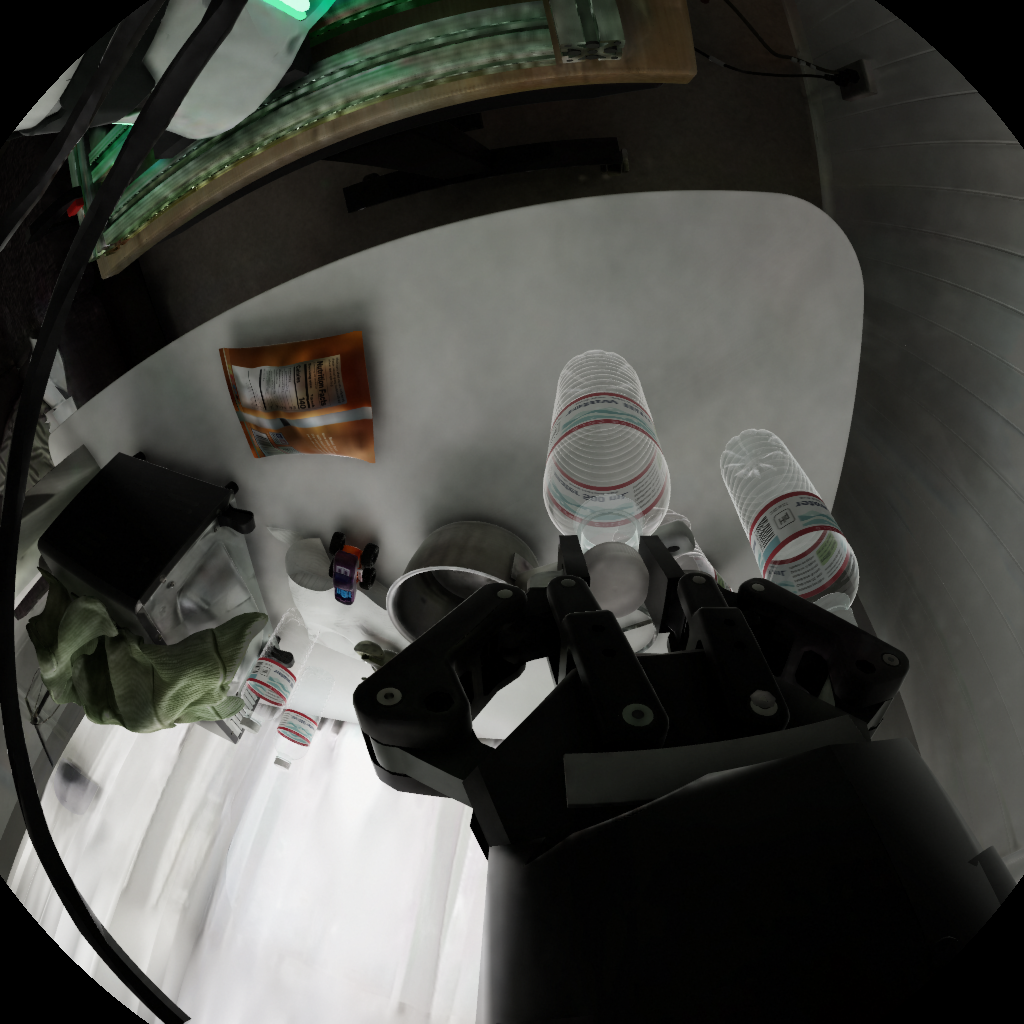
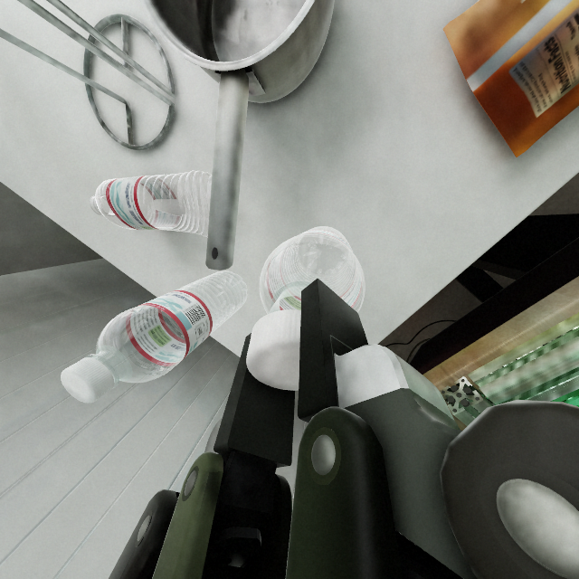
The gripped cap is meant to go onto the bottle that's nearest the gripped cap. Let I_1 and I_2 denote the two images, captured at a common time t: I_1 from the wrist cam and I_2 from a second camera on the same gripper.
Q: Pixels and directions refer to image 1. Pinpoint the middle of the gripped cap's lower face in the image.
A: (609, 575)
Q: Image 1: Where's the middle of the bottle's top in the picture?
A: (609, 537)
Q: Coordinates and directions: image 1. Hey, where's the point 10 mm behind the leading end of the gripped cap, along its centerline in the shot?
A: (614, 587)
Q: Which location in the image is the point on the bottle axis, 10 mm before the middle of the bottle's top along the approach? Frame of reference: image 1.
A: (610, 553)
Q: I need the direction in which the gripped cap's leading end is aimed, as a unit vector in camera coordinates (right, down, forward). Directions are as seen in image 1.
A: [0.03, -0.31, 0.95]
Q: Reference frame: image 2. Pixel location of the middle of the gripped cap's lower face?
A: (292, 339)
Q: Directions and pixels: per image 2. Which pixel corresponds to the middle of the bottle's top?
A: (301, 312)
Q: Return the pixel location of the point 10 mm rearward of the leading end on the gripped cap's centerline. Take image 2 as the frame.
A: (290, 366)
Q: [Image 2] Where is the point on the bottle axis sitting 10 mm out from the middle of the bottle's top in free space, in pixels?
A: (297, 323)
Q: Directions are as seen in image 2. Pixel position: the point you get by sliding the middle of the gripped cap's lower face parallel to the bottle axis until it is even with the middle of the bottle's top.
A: (302, 311)
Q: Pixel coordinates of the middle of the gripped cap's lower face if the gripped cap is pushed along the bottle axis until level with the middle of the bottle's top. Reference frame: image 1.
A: (608, 537)
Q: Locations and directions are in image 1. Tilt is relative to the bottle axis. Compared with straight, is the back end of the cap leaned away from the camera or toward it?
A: Toward the camera
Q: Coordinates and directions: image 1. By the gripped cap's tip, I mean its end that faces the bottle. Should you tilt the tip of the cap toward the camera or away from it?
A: toward
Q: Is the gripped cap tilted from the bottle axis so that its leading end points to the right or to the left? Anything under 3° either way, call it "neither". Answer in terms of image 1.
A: Left
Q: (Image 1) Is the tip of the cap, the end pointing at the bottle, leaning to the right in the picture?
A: No
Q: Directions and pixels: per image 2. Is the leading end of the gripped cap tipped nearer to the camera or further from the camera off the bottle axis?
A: Nearer
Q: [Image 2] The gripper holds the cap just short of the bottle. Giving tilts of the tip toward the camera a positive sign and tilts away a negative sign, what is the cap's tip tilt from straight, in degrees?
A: +15°
